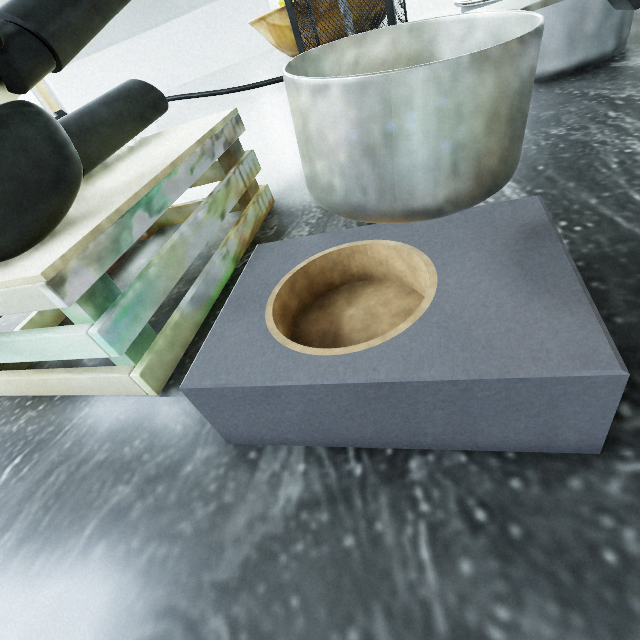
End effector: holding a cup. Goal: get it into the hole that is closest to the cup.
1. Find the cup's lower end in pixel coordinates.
(405, 178)
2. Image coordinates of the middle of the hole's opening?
(346, 289)
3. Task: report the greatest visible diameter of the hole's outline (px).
161 px
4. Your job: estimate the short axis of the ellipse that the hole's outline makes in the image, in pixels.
97 px
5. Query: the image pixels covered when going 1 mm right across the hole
3.5
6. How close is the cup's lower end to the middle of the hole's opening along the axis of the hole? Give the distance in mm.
30 mm
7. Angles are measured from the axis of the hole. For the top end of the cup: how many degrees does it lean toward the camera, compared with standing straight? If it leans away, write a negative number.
+2°
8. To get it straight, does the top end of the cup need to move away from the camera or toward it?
Away
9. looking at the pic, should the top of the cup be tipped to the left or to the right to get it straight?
left
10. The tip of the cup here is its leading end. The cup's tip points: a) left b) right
a
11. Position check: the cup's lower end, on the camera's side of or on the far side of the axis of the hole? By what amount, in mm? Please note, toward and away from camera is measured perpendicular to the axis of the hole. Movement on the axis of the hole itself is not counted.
Camera's side, 7 mm
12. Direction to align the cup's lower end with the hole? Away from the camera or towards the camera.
Away
